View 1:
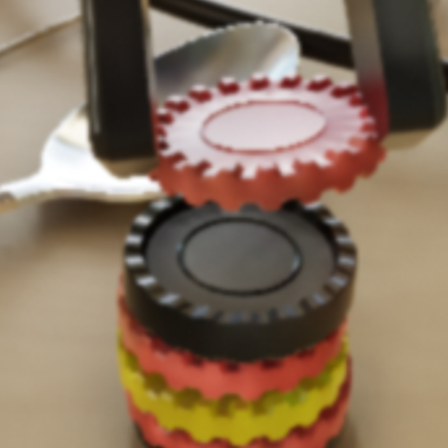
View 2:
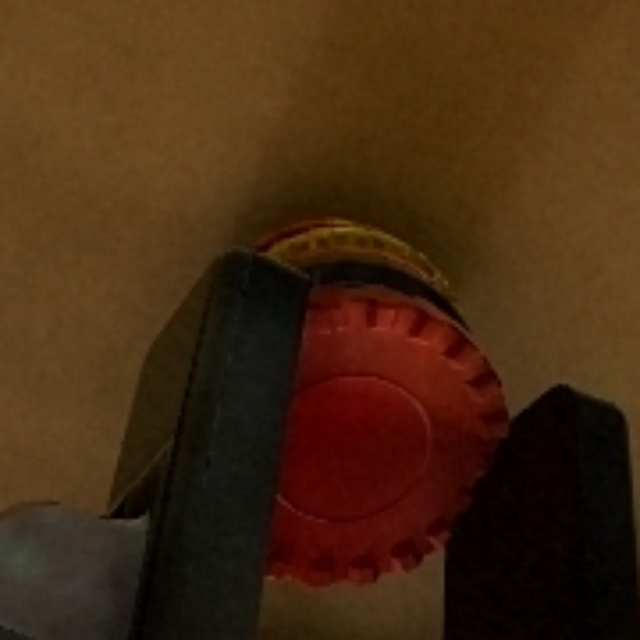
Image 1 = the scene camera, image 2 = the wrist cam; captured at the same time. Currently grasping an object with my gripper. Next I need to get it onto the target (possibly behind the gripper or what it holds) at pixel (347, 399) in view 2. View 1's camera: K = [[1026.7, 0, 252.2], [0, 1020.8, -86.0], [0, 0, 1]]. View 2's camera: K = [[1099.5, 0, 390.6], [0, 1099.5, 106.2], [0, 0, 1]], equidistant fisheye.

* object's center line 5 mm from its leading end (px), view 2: (350, 455)
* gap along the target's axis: 14 mm
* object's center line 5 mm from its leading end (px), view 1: (262, 118)
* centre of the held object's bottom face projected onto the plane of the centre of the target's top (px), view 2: (326, 388)
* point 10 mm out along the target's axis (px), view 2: (358, 429)
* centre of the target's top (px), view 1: (240, 243)
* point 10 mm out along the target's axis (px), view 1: (244, 180)
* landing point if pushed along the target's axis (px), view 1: (260, 245)
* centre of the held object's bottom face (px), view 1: (266, 153)

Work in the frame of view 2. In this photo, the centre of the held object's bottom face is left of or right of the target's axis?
left

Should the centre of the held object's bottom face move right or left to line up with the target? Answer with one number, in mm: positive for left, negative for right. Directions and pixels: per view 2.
-2

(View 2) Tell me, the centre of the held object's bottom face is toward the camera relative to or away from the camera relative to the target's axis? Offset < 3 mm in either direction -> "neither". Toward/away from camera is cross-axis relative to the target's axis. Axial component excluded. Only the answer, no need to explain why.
neither

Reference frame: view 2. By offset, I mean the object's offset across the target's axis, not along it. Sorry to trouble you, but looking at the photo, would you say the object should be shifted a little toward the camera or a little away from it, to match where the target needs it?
away
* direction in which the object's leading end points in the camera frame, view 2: [-0.21, -0.21, 0.96]

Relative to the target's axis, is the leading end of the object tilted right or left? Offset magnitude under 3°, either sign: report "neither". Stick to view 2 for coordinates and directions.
neither

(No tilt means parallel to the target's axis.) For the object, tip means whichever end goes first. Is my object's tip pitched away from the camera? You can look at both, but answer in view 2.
No.

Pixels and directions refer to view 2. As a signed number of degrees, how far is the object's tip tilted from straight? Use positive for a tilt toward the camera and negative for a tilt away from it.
+10°
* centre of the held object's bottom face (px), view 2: (341, 431)

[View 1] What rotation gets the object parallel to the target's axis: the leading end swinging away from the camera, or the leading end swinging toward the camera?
away

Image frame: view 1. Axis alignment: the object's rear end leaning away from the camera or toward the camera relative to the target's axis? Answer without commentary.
away

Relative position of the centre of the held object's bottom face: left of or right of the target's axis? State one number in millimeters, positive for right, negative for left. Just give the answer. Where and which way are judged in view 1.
3
